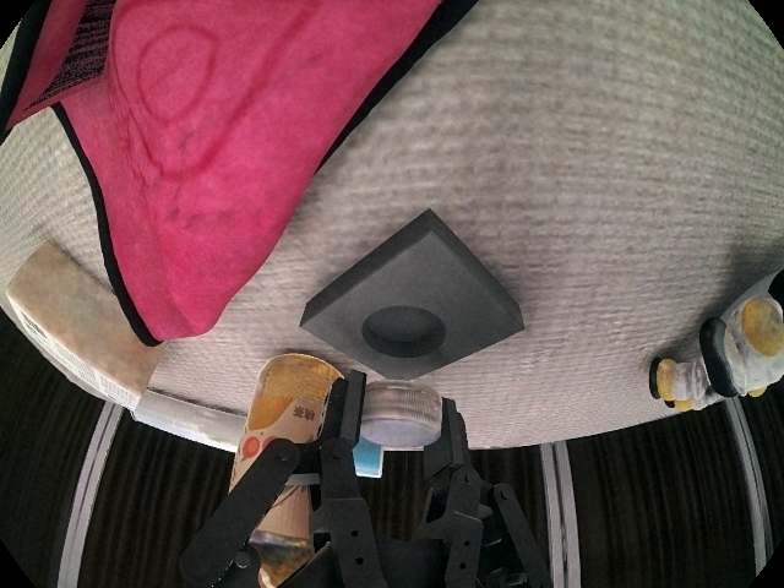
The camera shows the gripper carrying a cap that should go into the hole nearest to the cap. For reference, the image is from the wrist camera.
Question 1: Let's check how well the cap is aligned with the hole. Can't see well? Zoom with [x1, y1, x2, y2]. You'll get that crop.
[310, 270, 520, 480]
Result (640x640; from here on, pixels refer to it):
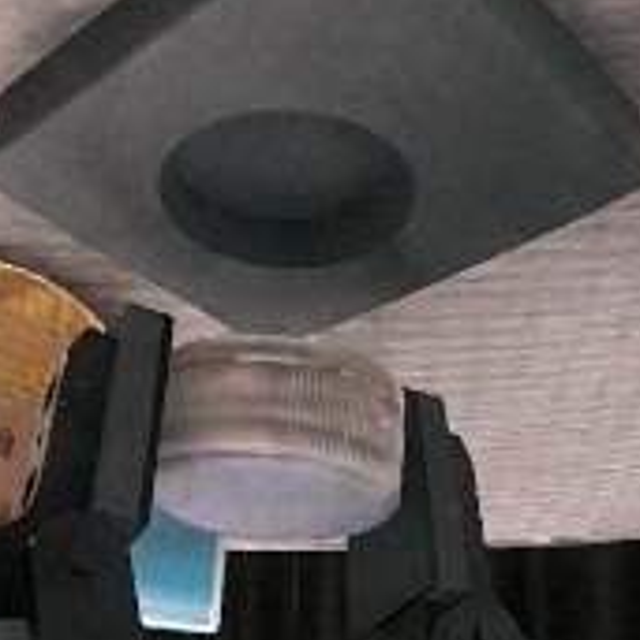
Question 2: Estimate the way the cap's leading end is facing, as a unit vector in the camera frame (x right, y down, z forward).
[0.09, -0.70, 0.71]
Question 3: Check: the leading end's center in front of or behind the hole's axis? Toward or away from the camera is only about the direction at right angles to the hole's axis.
behind
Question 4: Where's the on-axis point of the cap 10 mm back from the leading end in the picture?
[267, 456]
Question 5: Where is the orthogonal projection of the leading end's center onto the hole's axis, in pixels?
[278, 352]
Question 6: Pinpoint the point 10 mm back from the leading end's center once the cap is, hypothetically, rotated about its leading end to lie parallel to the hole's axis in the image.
[268, 456]
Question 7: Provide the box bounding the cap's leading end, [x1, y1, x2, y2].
[143, 333, 403, 447]
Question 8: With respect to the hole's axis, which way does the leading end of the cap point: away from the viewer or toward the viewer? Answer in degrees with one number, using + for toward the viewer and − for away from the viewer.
0
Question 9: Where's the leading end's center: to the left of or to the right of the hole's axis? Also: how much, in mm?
0.4 mm left
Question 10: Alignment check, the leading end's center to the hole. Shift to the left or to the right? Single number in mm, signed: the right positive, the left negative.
0.4
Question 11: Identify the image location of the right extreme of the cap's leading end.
[402, 405]
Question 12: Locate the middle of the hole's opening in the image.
[287, 197]
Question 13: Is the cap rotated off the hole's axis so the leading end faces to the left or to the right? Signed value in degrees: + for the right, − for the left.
1
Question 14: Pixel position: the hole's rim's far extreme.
[282, 268]
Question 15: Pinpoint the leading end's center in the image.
[272, 397]
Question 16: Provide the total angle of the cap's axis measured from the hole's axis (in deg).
1
